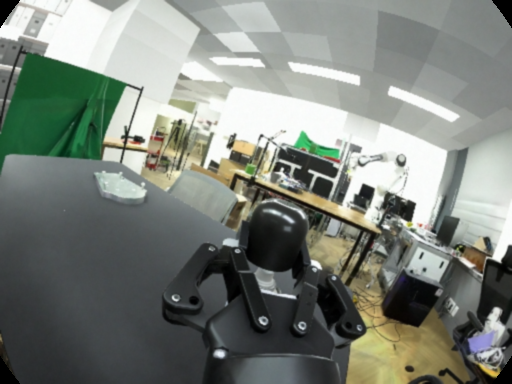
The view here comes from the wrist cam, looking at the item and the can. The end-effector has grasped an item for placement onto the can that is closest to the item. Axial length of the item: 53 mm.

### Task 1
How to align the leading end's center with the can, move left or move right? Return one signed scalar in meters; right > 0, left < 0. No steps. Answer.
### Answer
+0.0053
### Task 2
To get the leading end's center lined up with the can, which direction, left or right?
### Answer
Right
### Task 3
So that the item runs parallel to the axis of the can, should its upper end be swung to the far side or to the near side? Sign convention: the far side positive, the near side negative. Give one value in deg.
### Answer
+3
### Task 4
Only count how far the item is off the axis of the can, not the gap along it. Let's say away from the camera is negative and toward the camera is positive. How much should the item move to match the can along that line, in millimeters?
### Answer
-5.1 mm
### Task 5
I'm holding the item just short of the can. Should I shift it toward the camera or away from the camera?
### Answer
I should shift it away from the camera.
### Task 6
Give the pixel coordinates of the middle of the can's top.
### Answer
(266, 269)
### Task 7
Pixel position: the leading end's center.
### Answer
(266, 254)
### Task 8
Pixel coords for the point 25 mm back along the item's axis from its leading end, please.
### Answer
(276, 232)
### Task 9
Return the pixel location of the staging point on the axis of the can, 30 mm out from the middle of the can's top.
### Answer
(277, 243)
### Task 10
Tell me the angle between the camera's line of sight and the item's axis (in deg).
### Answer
62°
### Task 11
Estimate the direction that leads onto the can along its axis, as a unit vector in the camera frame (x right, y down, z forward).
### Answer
[-0.32, 0.93, 0.17]
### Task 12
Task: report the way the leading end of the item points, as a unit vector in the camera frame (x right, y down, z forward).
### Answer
[-0.32, 0.92, 0.22]
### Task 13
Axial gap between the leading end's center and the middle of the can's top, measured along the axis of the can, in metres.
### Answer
0.0174 m
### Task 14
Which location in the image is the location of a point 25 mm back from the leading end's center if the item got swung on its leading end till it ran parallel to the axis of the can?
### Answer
(276, 231)
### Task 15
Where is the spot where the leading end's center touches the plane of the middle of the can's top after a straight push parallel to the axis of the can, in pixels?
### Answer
(260, 269)
